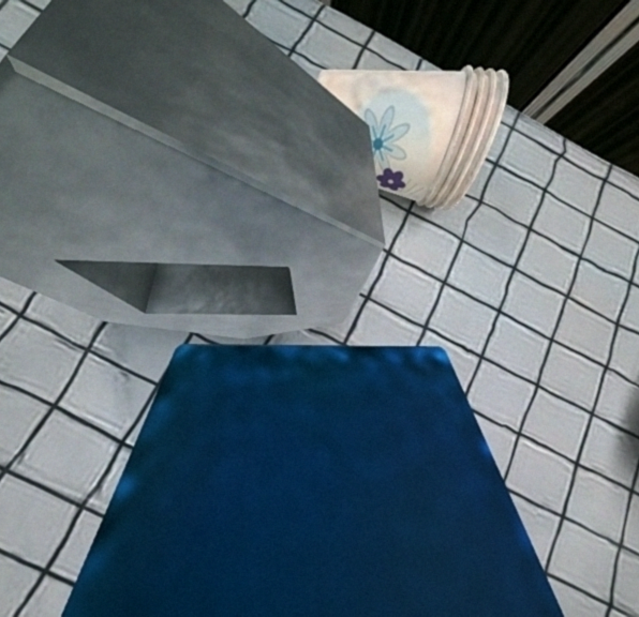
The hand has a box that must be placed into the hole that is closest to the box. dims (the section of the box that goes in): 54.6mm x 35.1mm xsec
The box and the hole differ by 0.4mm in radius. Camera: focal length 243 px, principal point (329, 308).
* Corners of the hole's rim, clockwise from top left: (52, 259), (294, 267), (297, 315), (144, 313)
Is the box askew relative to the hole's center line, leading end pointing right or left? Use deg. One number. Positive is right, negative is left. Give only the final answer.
4.1
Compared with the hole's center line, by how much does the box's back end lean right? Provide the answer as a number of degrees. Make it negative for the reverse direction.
-4.1
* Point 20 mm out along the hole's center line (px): (195, 359)
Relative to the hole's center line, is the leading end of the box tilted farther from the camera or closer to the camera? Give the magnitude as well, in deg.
Farther, 20.9°
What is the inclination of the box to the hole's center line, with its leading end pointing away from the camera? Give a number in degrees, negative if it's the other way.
20.9
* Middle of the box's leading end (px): (316, 380)
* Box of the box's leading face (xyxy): [177, 339, 447, 409]
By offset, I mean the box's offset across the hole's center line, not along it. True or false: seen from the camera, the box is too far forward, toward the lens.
True
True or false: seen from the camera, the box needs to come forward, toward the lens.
False
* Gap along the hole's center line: 27.2 mm
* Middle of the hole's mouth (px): (206, 294)
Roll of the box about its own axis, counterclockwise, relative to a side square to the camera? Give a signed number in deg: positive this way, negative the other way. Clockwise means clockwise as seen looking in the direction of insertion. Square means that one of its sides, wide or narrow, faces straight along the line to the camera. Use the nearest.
-4.1
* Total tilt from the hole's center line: 21.2°
